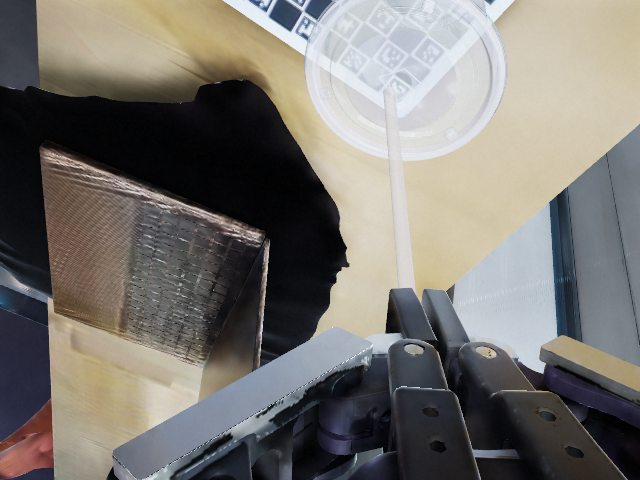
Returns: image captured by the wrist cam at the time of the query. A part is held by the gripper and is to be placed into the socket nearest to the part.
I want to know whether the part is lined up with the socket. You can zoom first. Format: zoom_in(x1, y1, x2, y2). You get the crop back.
zoom_in(320, 50, 420, 150)
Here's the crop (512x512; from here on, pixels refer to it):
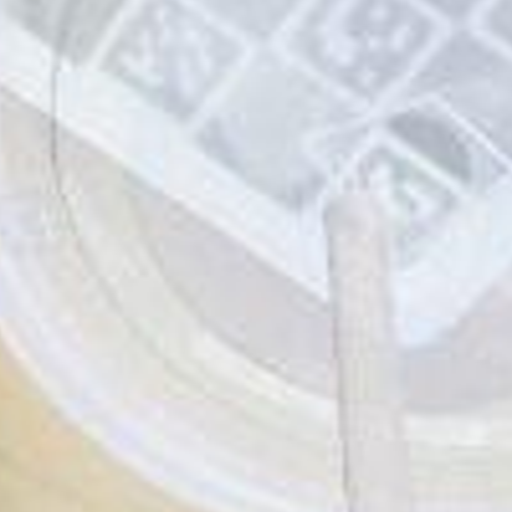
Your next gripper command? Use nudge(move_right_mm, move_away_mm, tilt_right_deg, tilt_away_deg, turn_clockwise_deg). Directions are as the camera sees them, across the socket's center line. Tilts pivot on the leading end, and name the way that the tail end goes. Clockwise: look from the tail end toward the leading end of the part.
nudge(3.3, -1.1, -11, 1, 0)
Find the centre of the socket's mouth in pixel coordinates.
[399, 177]
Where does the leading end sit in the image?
[354, 214]
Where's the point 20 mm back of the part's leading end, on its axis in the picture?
[365, 337]
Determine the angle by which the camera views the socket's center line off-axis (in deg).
32
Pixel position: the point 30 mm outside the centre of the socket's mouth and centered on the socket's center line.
[354, 354]
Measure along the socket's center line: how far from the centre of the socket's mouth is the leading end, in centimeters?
0.64 cm
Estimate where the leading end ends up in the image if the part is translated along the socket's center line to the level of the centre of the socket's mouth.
[363, 179]
